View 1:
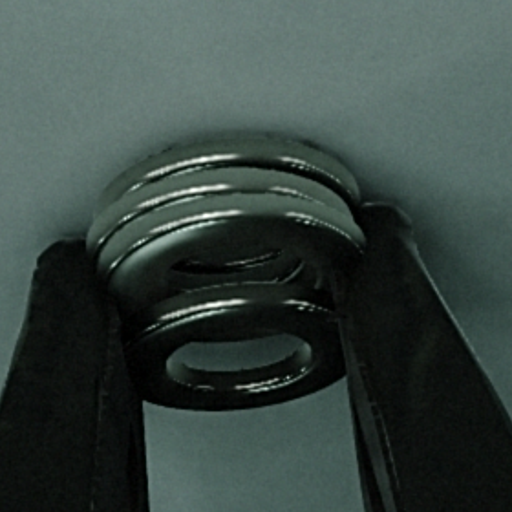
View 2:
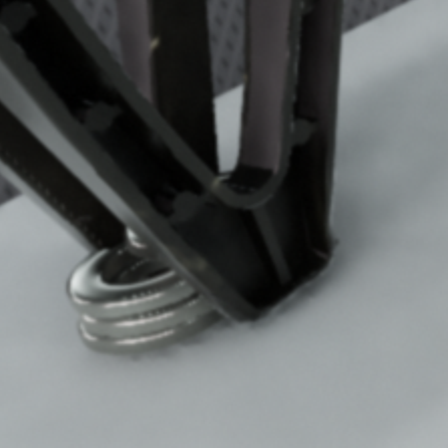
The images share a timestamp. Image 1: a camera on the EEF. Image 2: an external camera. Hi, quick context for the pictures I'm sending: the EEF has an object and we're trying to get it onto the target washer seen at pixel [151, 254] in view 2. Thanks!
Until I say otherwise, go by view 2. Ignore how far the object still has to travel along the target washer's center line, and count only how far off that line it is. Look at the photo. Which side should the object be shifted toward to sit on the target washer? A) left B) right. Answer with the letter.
A
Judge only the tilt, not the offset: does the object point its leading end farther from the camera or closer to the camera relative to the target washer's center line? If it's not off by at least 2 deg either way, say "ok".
ok
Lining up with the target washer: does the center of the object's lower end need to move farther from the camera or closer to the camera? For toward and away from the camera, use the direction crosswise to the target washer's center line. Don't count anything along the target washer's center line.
closer
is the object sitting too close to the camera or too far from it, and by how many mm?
too far from the camera, 3 mm
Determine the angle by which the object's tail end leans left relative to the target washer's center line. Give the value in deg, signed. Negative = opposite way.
-1
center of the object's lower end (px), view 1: (237, 339)
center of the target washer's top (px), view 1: (235, 286)
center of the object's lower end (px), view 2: (210, 219)
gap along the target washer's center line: 0 mm
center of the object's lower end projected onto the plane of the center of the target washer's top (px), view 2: (211, 222)
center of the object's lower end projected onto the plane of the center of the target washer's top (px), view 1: (236, 335)
